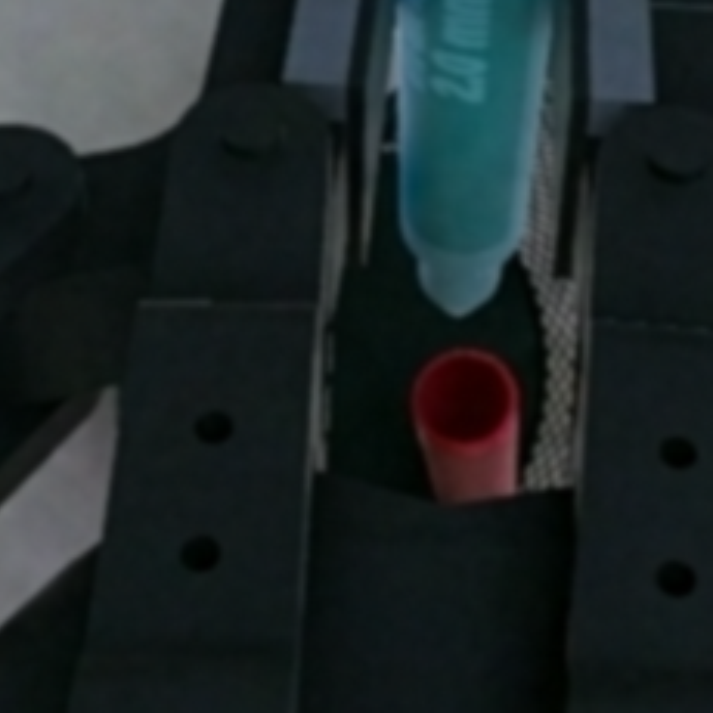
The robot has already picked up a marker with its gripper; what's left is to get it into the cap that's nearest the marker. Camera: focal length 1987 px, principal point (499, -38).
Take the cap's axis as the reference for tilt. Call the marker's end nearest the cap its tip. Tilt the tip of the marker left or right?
Right
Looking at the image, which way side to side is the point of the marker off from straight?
Left
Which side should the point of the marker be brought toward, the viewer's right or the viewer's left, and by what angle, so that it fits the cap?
The viewer's right, 3.3°
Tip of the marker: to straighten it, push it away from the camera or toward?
Toward
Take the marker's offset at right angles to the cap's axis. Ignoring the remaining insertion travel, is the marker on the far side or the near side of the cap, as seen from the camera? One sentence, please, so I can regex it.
It is on the far side.
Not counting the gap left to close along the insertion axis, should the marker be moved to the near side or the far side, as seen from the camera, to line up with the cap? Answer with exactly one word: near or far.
near
